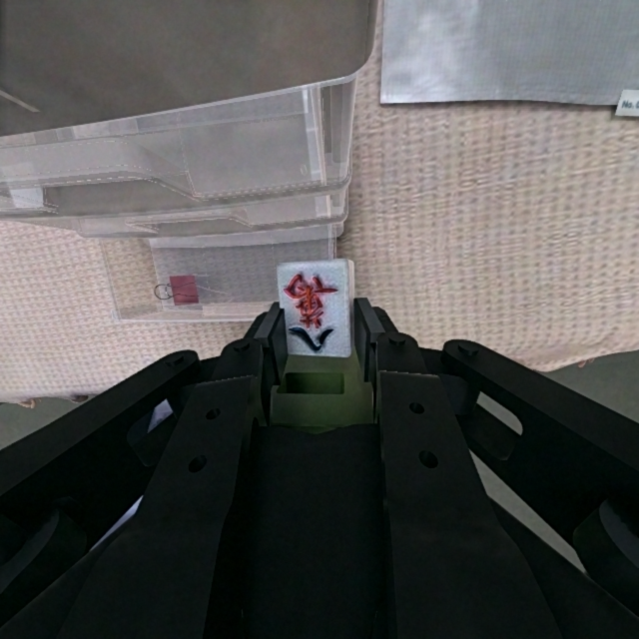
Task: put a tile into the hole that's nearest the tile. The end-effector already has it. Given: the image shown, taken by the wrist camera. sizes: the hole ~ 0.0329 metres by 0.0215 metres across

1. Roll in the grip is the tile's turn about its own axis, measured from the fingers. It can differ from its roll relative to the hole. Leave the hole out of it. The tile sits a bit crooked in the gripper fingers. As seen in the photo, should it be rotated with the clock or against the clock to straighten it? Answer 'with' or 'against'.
against

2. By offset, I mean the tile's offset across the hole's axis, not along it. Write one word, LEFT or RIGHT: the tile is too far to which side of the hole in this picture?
RIGHT

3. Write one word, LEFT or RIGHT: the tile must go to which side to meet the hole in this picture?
LEFT

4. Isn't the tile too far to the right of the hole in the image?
Yes

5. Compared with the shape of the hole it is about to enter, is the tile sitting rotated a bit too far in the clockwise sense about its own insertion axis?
Yes
